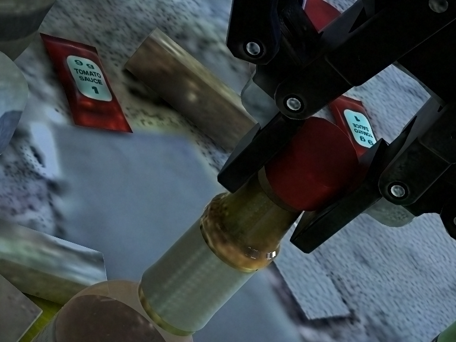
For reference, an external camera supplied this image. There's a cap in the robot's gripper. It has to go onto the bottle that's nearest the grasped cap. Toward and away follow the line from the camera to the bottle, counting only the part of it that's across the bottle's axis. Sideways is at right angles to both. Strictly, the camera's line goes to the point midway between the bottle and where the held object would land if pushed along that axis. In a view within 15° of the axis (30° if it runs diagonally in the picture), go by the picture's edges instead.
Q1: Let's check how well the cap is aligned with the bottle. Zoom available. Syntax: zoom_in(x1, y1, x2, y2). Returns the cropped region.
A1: zoom_in(210, 110, 350, 250)
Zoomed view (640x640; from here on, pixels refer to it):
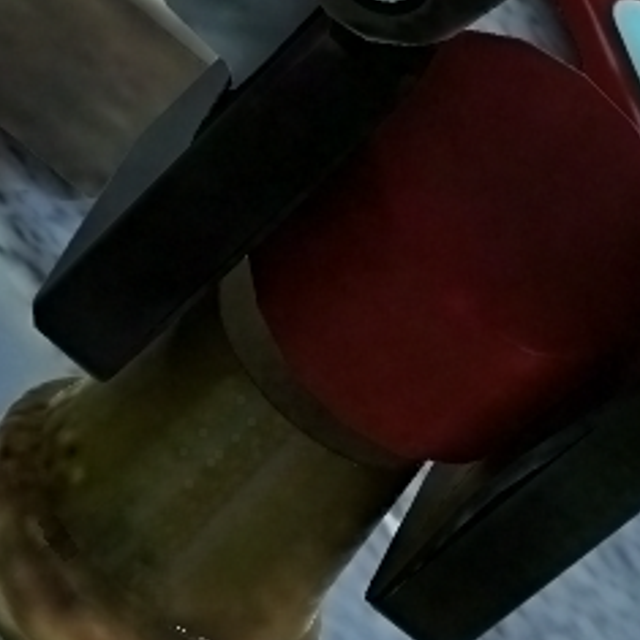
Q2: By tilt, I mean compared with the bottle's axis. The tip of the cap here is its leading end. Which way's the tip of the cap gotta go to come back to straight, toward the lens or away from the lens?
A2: Toward
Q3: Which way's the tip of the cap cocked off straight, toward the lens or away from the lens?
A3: Away
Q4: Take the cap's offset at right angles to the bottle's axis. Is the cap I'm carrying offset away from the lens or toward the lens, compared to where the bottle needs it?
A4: It's offset toward the lens.
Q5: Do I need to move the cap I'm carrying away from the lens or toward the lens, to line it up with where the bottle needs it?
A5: I need to move it away from the lens.
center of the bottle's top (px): (328, 361)
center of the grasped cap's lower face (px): (402, 302)
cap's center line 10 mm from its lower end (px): (488, 226)
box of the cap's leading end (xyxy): [249, 143, 552, 465]
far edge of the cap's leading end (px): (492, 214)
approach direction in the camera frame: [-0.59, 0.63, 0.51]
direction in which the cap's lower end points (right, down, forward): [-0.51, 0.48, 0.72]
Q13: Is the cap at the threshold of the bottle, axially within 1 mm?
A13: no
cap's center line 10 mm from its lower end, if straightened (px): (499, 203)
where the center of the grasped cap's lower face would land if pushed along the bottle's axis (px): (327, 379)
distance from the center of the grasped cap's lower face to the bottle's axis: 2 mm
